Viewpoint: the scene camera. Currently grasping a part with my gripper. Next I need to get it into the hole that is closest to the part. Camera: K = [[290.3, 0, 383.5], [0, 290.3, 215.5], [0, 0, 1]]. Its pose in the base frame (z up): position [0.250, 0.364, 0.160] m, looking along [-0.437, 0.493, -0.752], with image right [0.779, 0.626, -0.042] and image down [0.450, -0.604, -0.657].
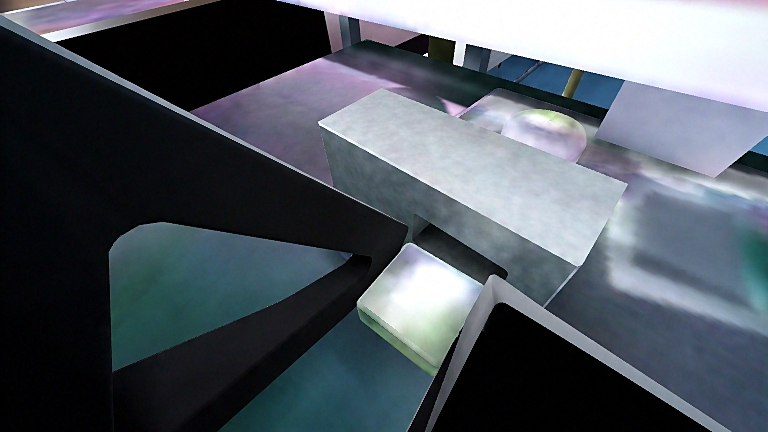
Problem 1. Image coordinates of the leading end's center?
(444, 270)
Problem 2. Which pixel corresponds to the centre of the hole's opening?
(453, 253)
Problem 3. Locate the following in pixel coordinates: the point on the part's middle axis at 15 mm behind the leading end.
(413, 312)
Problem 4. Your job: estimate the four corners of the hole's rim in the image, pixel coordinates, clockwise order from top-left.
(413, 212), (509, 272), (495, 297), (412, 240)
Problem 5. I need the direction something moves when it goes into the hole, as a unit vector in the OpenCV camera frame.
[0.68, -0.57, 0.46]
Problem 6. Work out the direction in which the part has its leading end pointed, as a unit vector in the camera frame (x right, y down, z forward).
[0.62, -0.60, 0.51]
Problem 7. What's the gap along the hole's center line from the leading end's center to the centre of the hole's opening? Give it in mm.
3.5 mm
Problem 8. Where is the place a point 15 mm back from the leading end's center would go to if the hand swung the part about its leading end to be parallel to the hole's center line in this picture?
(409, 309)
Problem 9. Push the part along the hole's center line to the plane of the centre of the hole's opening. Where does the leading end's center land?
(451, 262)
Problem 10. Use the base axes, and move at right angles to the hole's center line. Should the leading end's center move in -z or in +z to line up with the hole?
+z
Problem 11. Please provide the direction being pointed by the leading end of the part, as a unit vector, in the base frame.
[-0.01, 1.00, -0.01]
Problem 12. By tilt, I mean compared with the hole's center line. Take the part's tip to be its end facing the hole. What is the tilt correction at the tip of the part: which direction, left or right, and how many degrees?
Right, 5°
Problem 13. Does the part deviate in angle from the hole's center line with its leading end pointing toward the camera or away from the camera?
away
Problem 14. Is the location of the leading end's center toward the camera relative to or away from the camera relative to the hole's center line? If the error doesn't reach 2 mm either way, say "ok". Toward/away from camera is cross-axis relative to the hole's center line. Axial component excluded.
away
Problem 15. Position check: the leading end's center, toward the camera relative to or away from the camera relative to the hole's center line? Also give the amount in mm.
away, 4.1 mm
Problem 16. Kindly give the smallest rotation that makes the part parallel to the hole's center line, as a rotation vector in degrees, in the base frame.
[1, 0, -5]
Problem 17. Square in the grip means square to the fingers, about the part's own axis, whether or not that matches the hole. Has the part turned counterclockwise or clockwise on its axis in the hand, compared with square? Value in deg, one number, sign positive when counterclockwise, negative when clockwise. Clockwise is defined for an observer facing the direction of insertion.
0
